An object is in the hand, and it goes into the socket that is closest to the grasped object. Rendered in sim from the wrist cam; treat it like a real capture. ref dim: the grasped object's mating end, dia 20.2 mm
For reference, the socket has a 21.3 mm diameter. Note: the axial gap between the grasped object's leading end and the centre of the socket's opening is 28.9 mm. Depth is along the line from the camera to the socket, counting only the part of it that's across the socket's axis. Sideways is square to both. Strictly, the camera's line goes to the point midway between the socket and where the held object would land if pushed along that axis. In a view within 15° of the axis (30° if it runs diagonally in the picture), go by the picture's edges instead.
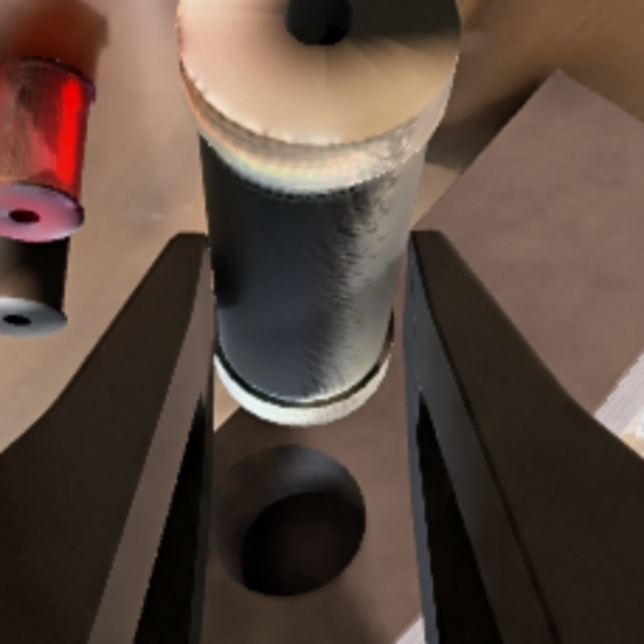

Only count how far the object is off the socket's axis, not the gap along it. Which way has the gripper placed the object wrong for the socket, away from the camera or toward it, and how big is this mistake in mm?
Away from the camera, 10.1 mm.
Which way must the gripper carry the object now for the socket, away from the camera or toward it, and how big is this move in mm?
Toward the camera, 10.1 mm.
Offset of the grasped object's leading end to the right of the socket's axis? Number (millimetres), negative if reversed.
11.2
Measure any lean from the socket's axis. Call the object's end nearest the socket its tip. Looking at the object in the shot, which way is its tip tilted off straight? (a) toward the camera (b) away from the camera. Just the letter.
b
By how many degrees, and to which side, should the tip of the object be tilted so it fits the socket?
8° to the right
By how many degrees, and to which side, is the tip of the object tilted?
8° to the left
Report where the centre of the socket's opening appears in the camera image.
(285,519)
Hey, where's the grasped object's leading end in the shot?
(301,345)
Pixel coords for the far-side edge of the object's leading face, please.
(266,272)
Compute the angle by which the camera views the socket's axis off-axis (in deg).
16°
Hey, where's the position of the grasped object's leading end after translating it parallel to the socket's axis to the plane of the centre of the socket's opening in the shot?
(330,421)
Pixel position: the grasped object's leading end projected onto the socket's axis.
(247,460)
